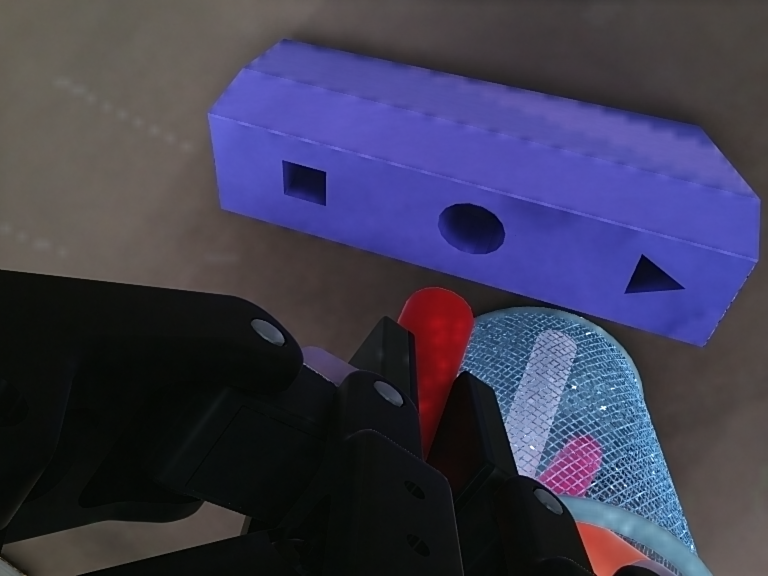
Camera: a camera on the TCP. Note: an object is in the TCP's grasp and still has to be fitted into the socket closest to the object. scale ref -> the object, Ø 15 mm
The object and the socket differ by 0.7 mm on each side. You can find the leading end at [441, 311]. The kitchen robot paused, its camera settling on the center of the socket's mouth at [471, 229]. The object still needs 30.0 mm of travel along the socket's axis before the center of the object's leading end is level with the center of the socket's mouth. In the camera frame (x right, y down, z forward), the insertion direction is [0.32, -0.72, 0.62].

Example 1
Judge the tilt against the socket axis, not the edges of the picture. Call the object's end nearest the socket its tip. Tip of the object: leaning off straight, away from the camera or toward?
Away

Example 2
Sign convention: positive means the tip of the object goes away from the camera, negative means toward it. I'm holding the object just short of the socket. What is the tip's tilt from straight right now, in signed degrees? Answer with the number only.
7

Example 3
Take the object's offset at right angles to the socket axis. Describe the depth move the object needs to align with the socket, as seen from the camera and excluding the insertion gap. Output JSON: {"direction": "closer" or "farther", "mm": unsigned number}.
{"direction": "farther", "mm": 4.1}

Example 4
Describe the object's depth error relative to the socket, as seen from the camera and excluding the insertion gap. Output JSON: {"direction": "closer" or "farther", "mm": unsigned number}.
{"direction": "closer", "mm": 4.1}
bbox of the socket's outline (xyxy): [438, 203, 504, 254]
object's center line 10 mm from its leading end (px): [428, 343]
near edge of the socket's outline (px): [480, 205]
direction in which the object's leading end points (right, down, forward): [0.31, -0.63, 0.71]
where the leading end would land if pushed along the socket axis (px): [475, 218]
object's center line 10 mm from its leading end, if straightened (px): [427, 347]
